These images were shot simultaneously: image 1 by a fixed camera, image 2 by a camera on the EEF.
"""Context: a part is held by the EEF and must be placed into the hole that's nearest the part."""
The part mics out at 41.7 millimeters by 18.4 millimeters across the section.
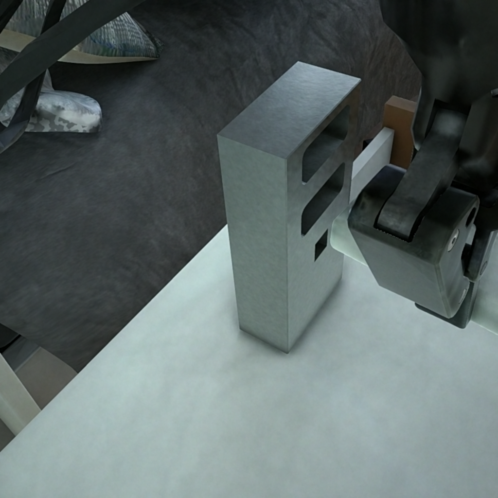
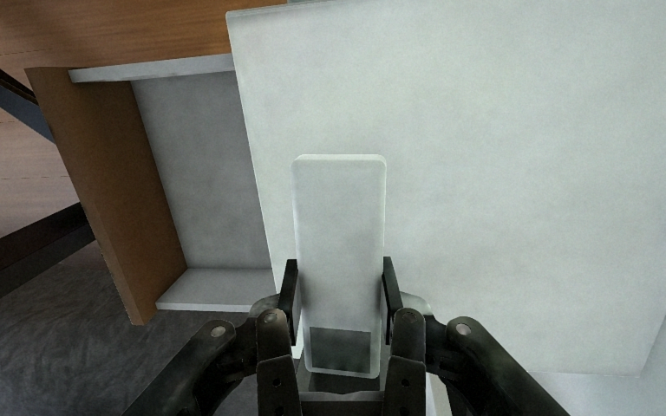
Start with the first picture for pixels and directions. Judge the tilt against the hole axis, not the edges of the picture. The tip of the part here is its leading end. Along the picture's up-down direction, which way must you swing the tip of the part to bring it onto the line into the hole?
Downward
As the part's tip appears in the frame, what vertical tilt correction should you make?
Tip tilted down
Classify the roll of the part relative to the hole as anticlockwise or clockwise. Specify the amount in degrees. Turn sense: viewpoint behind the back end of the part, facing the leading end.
1.0° clockwise
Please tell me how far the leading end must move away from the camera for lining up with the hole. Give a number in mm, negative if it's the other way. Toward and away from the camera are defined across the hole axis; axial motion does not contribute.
1.8
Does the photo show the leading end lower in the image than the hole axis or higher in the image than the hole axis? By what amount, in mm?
0.6 mm higher
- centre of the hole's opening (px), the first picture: [323, 198]
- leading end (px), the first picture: [352, 208]
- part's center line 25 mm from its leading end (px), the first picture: [400, 232]
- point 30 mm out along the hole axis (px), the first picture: [381, 221]
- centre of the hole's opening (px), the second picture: [344, 381]
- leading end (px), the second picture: [343, 364]
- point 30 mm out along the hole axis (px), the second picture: [339, 343]
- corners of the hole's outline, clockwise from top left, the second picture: [313, 366], [380, 368], [380, 398], [306, 394]
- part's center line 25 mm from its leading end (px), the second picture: [342, 330]
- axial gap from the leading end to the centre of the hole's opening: 15.3 mm
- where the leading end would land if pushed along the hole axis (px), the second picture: [345, 383]
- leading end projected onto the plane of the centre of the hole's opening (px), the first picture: [322, 197]
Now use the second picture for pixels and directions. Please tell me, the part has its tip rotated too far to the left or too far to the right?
Too far to the left.
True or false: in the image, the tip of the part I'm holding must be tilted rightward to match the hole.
True
